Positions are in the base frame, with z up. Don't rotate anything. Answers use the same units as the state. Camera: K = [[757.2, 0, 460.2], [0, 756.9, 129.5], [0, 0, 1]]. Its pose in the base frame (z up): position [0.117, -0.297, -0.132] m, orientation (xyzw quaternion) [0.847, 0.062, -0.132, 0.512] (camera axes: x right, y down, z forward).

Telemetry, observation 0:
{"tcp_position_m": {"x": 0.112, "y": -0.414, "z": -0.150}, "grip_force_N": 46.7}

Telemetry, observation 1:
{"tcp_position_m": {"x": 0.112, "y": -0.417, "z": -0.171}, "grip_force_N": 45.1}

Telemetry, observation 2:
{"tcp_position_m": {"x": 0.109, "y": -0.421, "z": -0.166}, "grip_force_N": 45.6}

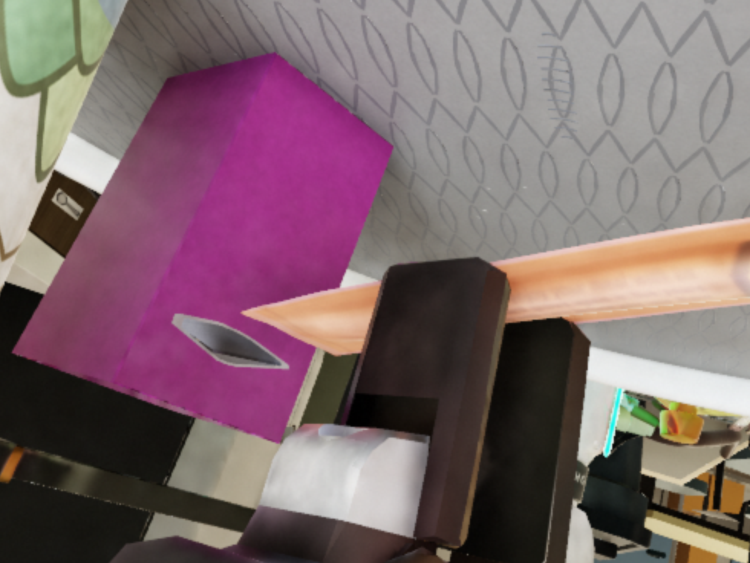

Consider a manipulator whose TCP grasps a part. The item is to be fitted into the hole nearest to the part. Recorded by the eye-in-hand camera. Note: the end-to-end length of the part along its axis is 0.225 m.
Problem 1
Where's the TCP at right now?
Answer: {"x": 0.109, "y": -0.421, "z": -0.166}

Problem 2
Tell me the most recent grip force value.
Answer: 45.6 N
